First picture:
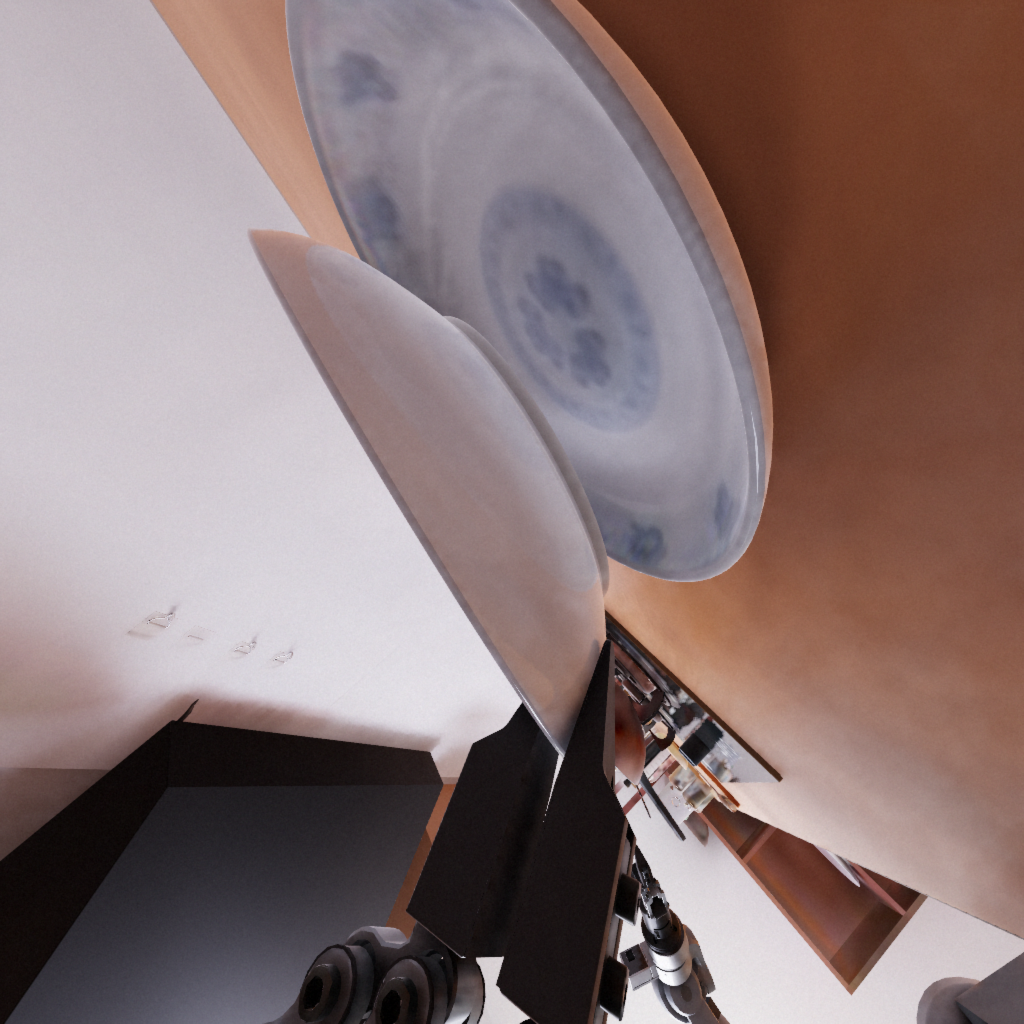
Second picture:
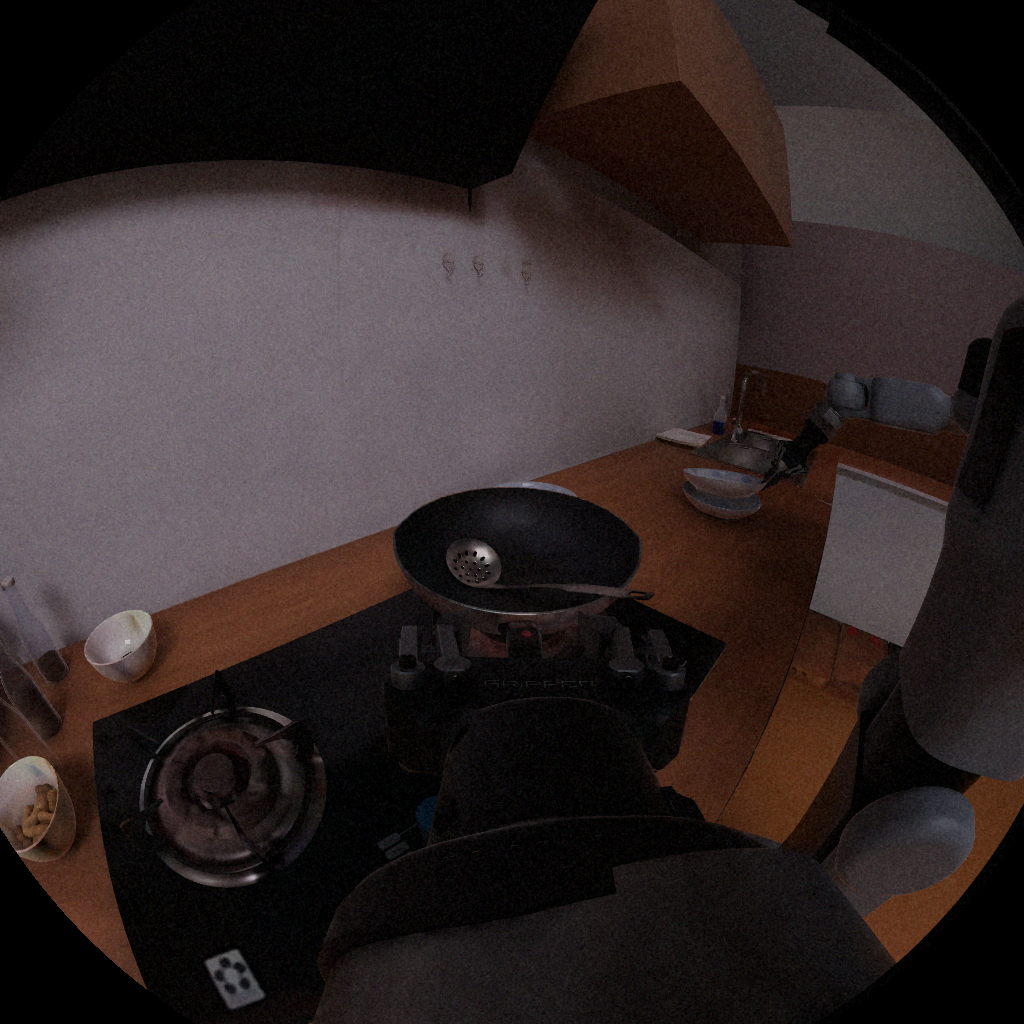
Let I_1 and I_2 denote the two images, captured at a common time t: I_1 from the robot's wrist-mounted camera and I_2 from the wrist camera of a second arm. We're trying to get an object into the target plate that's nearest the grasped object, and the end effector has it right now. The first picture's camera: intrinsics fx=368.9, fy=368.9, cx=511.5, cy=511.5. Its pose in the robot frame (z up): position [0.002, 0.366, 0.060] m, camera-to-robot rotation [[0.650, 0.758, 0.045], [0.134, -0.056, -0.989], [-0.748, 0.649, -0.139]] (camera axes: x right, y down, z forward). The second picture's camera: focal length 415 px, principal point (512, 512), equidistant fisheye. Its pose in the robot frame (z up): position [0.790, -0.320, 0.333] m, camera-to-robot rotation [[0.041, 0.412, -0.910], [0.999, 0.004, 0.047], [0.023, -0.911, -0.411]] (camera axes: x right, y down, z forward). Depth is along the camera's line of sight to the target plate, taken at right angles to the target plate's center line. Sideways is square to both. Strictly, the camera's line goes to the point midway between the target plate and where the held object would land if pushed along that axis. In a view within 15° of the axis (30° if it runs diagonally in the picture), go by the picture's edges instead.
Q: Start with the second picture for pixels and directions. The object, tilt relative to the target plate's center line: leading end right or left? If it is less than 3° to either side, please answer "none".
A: right
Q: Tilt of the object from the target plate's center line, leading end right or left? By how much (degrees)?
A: 5° right
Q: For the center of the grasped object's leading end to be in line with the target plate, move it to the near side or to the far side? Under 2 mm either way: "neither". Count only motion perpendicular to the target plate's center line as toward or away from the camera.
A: far side
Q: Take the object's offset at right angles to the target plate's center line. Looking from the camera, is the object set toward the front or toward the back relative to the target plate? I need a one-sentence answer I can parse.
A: It is set toward the front.
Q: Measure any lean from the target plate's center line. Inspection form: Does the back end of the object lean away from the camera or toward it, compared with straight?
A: The back end leans 9° away from the camera.
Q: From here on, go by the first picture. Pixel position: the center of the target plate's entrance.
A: (498, 385)
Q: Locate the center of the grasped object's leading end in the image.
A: (514, 470)
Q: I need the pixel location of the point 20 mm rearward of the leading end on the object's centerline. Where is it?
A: (474, 493)
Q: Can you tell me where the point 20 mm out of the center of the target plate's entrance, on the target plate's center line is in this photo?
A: (458, 417)
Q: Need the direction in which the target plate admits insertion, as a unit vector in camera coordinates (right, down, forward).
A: [0.75, -0.65, 0.14]
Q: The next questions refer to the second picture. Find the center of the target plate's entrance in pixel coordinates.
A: (722, 493)
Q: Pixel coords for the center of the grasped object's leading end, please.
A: (722, 492)
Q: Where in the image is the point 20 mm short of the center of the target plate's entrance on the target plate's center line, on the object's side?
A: (724, 485)
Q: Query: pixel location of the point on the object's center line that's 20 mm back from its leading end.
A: (723, 484)
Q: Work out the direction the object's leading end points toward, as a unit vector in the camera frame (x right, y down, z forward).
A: [-0.03, 0.97, 0.25]
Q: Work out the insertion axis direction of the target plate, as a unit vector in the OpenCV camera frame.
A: [-0.02, 0.91, 0.41]
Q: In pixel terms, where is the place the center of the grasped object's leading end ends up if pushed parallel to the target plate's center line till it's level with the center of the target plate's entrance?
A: (721, 497)
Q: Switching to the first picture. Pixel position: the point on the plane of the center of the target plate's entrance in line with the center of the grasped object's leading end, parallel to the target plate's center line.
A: (536, 451)
